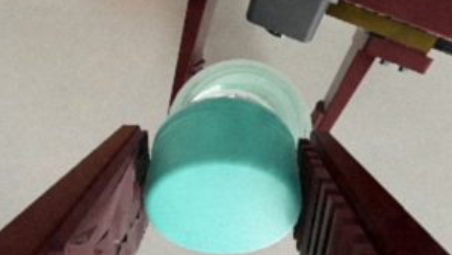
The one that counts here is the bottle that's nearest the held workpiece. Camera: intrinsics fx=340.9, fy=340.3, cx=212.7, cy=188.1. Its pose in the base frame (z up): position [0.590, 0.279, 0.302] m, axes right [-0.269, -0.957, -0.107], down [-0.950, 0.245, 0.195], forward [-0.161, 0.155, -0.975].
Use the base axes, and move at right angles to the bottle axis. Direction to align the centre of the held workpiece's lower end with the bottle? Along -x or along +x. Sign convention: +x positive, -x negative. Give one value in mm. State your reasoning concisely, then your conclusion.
Move right ≈ 0.8 mm, along [-0.27, -0.96, 0.00]
Move down in the image ≈ -2.3 mm, along [-0.96, 0.27, 0.00]
x: 0.8 × -0.27 + -2.3 × -0.96 = 2.0 mm
Answer: 2.0

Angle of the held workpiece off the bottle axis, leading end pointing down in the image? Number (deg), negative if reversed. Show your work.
Leading end at (223, 157)
10 mm back along its center line: (222, 189)
If it were straight, that would be at (219, 162)
The difference has a component of 28.1 px down in the image
At about 4.67 px/mm, that's 28.1 / 4.67 = 6.0 mm
Its rear end leans asin(6.0 / 10) = 37° that way, so its leading end points up in the image
Answer: -37

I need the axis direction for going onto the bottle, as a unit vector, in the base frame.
[0.00, 0.00, -1.00]

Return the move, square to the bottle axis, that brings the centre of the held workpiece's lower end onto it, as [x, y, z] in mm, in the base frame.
[2.0, -1.4, 0.0]

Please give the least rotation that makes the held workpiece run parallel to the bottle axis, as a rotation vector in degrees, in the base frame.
[8, 36, 0]

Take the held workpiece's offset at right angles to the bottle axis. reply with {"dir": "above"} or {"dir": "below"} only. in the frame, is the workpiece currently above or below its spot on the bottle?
{"dir": "below"}

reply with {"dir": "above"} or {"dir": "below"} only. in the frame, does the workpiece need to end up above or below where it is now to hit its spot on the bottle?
{"dir": "above"}

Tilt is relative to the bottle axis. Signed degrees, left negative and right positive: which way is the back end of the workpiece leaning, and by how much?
+2°

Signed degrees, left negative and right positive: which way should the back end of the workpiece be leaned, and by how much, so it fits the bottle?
-2°
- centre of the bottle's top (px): (231, 142)
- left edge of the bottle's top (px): (174, 142)
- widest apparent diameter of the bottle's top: 117 px
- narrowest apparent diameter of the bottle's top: 115 px
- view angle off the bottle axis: 5 deg

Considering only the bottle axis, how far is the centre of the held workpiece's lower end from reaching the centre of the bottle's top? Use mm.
Hard to tell when looking along the axis: roughly 17 to 28 mm. A look from the side would settle it.
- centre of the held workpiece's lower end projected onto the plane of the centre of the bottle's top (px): (228, 150)
